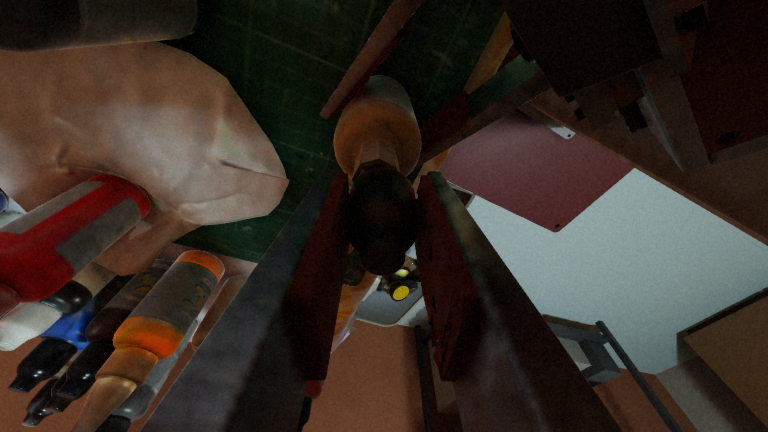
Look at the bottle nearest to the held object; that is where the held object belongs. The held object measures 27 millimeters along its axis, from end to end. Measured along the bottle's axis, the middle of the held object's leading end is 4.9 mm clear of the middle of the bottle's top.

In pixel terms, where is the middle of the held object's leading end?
[382, 197]
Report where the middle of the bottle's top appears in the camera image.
[376, 181]
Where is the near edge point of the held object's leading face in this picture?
[382, 166]
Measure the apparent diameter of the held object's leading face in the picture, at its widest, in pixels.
65
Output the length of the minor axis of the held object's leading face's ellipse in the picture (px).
56
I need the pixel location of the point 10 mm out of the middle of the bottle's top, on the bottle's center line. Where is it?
[376, 199]
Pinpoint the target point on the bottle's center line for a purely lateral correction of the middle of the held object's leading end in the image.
[376, 189]
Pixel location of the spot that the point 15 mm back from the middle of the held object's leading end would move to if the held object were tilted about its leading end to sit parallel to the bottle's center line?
[382, 229]
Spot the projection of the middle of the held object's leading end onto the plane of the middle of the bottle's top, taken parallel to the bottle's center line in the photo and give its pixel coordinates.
[382, 188]
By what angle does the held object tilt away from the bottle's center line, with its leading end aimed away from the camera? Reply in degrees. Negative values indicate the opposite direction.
3
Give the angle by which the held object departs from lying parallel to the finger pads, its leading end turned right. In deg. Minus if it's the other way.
0
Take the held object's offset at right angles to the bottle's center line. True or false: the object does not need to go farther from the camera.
True
